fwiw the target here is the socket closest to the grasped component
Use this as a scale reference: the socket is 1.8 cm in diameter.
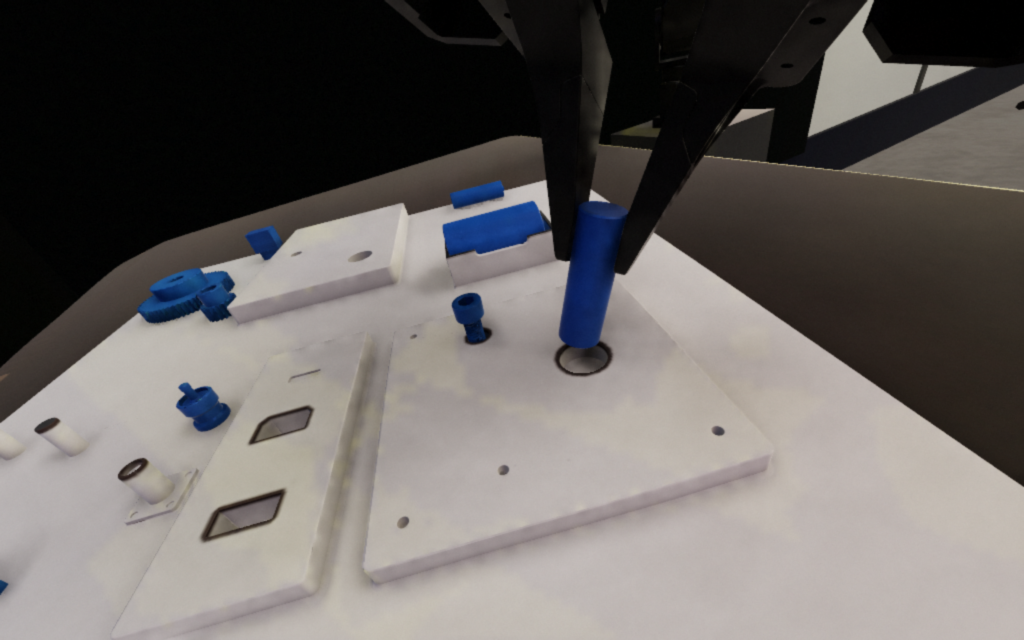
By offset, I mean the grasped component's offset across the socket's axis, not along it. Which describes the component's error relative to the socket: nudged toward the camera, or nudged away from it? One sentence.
It's nudged away from the camera.

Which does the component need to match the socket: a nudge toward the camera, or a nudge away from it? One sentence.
It needs a nudge toward the camera.

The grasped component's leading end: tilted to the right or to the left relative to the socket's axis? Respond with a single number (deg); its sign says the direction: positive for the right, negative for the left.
-15

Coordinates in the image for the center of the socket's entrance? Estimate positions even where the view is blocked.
(583, 356)

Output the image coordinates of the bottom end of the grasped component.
(578, 336)

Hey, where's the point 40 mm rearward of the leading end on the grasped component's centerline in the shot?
(598, 236)

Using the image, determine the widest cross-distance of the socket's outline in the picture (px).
49 px

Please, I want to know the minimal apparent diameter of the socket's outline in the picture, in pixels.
31 px

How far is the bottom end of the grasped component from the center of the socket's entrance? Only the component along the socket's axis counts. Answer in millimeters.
6 mm

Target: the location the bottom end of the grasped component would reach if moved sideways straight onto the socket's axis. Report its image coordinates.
(581, 343)

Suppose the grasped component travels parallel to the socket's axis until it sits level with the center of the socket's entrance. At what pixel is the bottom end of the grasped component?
(580, 348)
